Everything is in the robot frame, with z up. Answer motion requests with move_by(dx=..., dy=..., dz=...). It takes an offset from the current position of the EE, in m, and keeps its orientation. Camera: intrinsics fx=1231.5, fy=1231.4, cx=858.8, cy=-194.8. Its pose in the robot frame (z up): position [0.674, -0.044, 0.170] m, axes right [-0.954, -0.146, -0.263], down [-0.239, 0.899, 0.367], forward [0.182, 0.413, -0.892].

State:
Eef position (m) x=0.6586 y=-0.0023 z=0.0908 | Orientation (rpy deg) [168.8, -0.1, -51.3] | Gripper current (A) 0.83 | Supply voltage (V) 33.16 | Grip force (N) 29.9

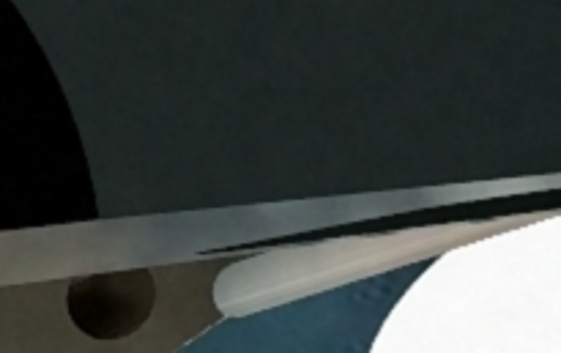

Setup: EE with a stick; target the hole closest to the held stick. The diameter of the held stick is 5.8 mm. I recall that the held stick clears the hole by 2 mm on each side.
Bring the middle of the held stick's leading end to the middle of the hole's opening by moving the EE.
move_by(dx=0.0150, dy=0.0051, dz=0.0020)
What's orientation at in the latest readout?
[168.8, -0.1, -51.3]
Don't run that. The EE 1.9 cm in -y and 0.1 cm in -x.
move_by(dx=-0.0010, dy=-0.0190, dz=0.0000)
